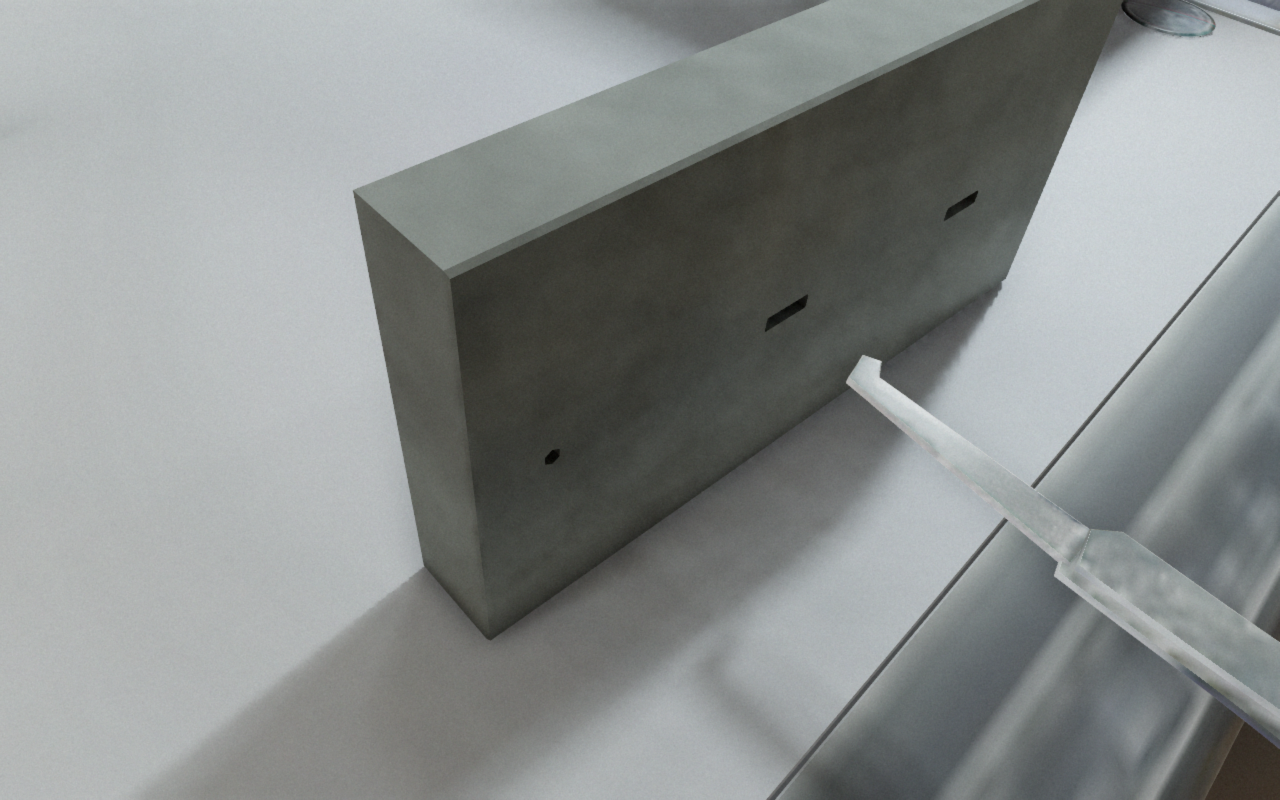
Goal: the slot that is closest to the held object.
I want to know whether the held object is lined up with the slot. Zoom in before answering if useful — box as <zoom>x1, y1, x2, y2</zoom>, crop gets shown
<zoom>670, 170, 1090, 590</zoom>
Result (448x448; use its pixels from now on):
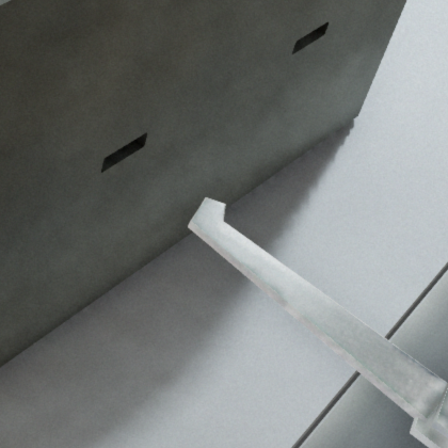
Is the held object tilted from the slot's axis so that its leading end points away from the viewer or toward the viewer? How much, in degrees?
3.2 degrees toward
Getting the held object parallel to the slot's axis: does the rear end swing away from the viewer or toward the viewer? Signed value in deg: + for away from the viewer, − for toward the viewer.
-3.2
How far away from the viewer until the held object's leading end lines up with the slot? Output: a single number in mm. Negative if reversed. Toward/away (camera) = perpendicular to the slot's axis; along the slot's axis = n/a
-3.1
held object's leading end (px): (193, 207)
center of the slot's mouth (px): (124, 152)
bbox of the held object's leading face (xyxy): [178, 194, 209, 221]
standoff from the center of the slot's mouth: 10.8 mm
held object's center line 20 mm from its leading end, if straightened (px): (326, 302)
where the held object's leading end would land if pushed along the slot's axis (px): (130, 161)
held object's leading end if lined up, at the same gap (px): (189, 198)
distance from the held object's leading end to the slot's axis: 3.1 mm
